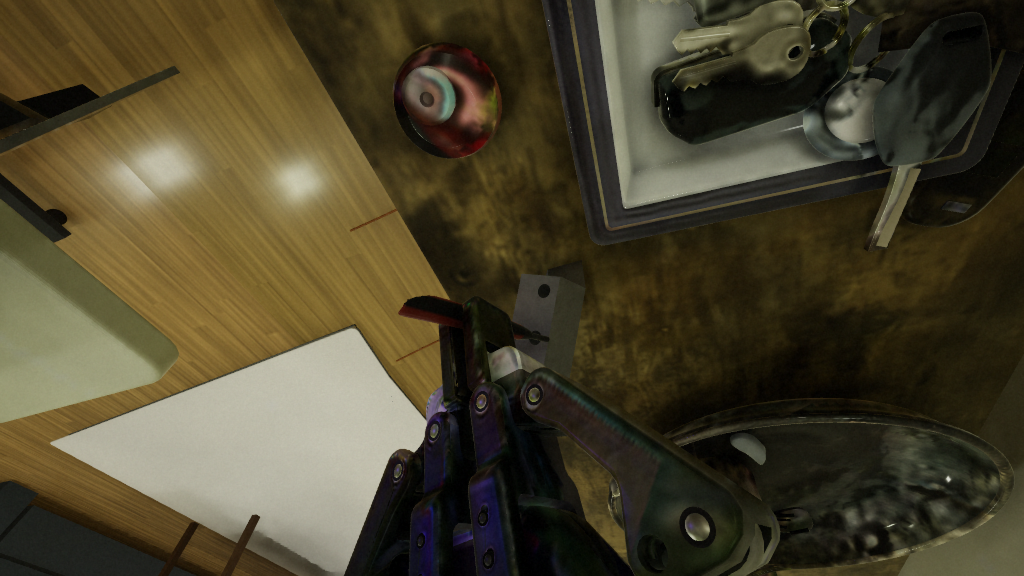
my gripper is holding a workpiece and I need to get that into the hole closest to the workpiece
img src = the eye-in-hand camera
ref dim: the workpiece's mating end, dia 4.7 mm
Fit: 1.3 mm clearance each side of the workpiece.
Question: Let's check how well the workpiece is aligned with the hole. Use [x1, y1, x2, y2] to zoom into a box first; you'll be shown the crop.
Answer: [500, 280, 600, 380]
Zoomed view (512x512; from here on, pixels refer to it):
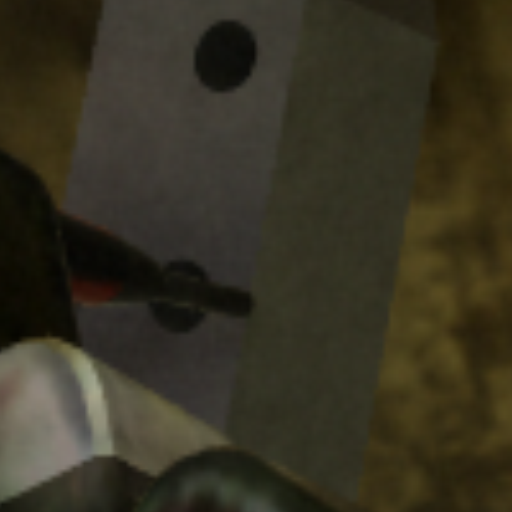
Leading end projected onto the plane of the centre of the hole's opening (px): (241, 304)
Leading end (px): (241, 304)
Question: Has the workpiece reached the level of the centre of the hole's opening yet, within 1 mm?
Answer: Yes
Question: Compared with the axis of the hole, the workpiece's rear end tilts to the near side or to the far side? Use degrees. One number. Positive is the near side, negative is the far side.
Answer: 0
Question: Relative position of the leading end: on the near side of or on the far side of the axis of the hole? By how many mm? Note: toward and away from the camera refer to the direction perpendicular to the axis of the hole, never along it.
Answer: 7 mm to the near side
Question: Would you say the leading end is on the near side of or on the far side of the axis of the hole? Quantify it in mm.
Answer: 7 mm to the near side
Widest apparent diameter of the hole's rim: 75 px
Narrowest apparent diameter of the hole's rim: 62 px
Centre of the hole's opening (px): (179, 296)
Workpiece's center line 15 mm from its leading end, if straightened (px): (153, 285)
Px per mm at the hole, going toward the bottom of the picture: 10.4
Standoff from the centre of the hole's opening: 0 mm
